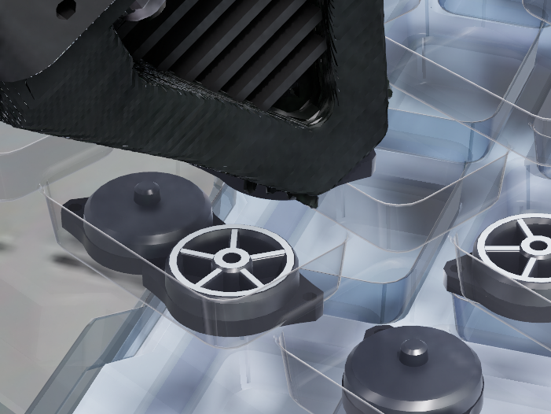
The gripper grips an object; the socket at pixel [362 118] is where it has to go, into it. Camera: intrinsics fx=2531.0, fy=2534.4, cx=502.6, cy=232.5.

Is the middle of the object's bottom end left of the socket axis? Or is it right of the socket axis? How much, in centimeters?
1.19 cm left
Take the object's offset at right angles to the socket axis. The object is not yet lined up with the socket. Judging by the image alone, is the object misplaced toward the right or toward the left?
Toward the left
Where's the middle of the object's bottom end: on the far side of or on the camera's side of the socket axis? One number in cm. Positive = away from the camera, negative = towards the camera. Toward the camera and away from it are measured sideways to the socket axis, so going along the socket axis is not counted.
-1.72
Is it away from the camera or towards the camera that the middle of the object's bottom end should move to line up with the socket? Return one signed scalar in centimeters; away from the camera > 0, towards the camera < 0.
+1.72
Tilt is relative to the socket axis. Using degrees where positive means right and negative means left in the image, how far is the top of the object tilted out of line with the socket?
2°
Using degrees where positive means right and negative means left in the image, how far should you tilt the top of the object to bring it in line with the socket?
-2°
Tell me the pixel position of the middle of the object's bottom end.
[281, 163]
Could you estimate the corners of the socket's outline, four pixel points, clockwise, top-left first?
[202, 96], [330, 35], [525, 141], [398, 210]
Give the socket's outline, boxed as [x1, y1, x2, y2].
[202, 35, 525, 210]
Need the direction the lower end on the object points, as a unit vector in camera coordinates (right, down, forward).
[-0.07, 0.83, 0.56]
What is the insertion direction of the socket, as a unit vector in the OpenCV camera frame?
[-0.04, 0.82, 0.57]
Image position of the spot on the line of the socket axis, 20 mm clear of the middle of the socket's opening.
[363, 2]
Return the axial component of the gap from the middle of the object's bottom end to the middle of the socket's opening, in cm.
0.32
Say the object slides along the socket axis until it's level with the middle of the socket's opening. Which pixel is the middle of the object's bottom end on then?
[281, 182]
